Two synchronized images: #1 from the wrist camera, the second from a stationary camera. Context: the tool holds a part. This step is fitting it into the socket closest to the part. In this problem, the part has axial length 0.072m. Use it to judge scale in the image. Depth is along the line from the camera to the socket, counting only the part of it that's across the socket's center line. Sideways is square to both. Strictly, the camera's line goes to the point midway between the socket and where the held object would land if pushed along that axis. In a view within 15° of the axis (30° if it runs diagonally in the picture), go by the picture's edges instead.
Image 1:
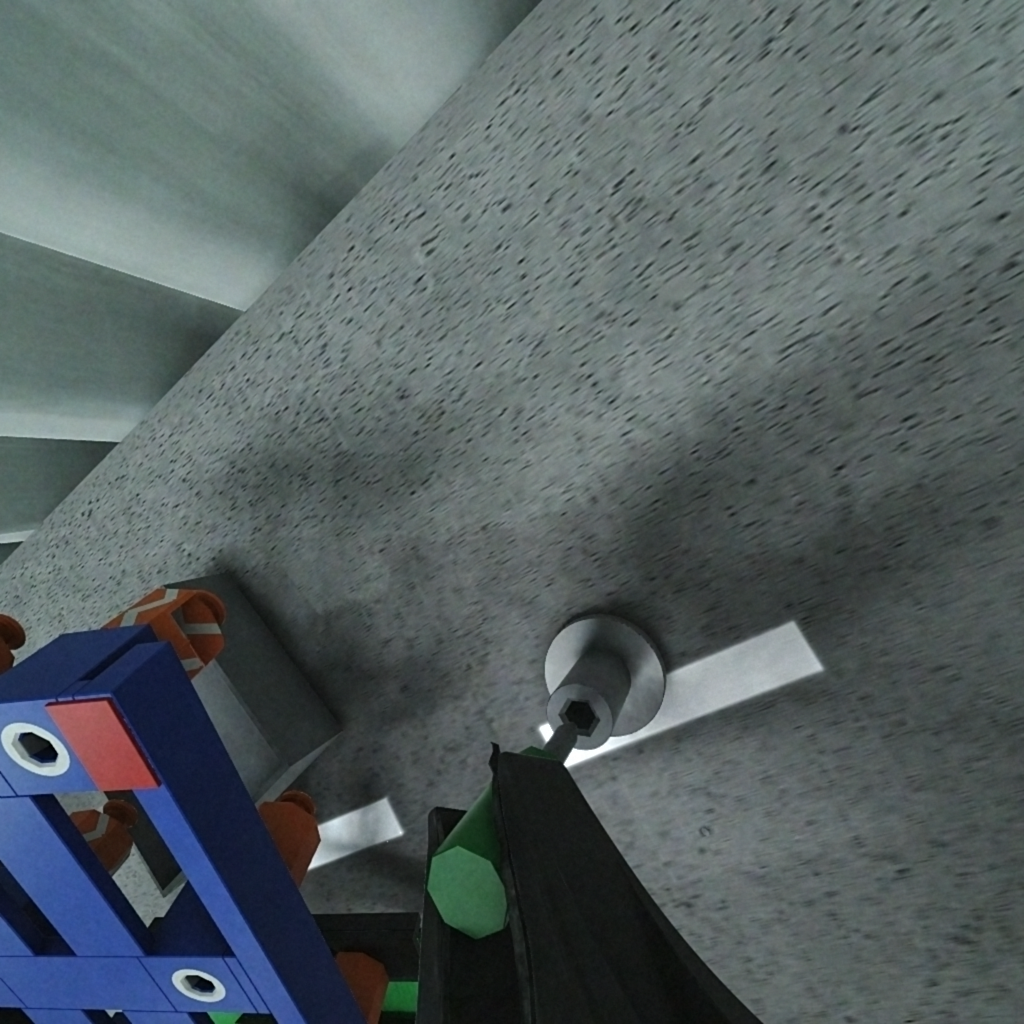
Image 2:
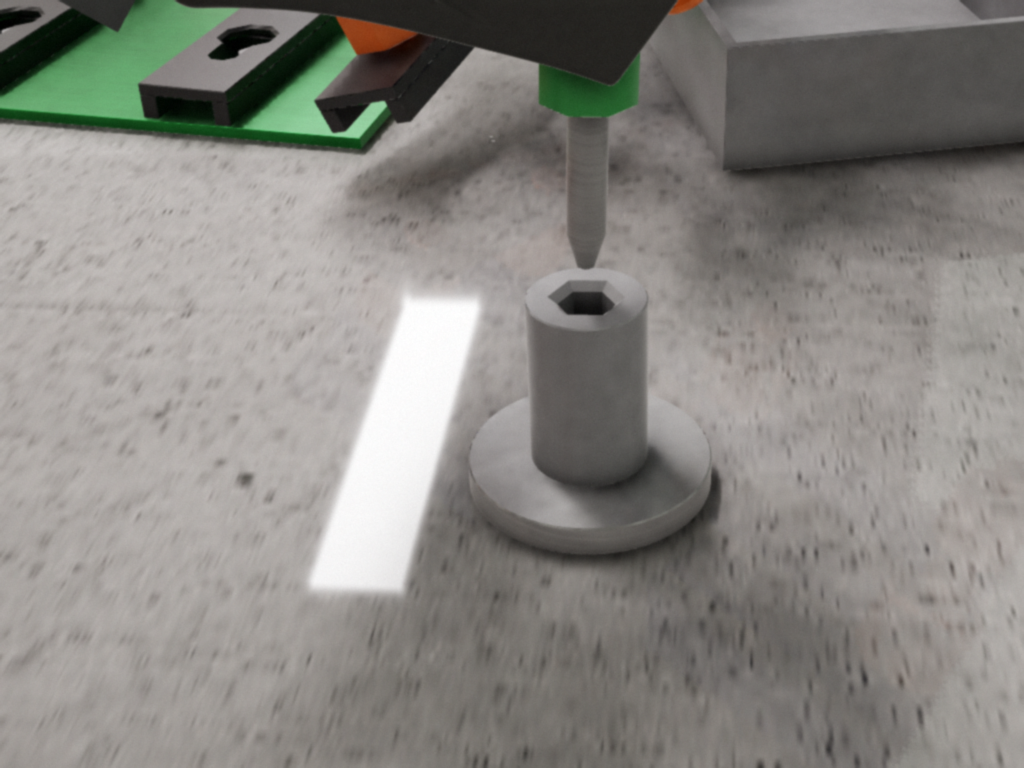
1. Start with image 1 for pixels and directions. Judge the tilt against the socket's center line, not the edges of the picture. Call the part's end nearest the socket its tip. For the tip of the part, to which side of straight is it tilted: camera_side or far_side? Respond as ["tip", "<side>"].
["tip", "far_side"]
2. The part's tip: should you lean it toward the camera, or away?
toward
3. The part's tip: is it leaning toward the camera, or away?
away
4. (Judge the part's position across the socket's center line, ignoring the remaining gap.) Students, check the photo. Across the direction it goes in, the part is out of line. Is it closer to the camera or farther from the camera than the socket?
Farther
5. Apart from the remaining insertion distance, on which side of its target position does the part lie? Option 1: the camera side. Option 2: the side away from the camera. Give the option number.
2
